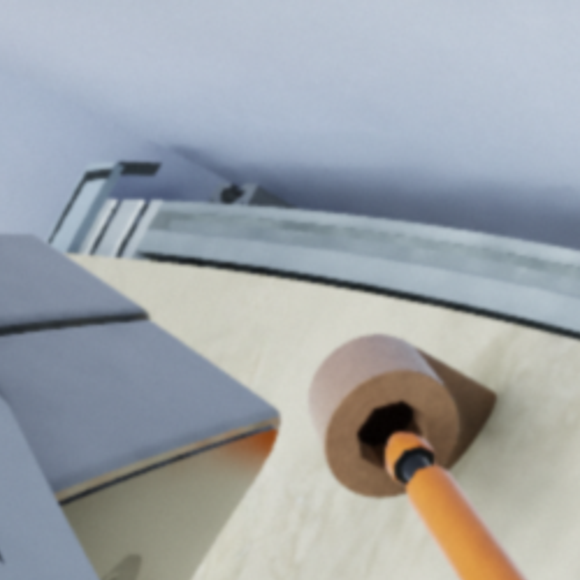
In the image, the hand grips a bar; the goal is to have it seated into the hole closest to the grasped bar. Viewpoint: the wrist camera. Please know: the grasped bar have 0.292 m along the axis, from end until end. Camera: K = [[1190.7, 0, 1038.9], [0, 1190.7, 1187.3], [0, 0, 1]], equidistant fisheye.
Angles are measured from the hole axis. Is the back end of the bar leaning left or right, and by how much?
Right, 3°

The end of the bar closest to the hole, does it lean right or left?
It leans left.

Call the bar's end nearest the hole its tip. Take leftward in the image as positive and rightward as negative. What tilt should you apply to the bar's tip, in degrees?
-3°

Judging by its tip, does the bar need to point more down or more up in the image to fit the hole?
down

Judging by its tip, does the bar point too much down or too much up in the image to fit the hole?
up

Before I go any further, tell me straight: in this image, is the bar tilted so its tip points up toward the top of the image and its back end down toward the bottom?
Yes
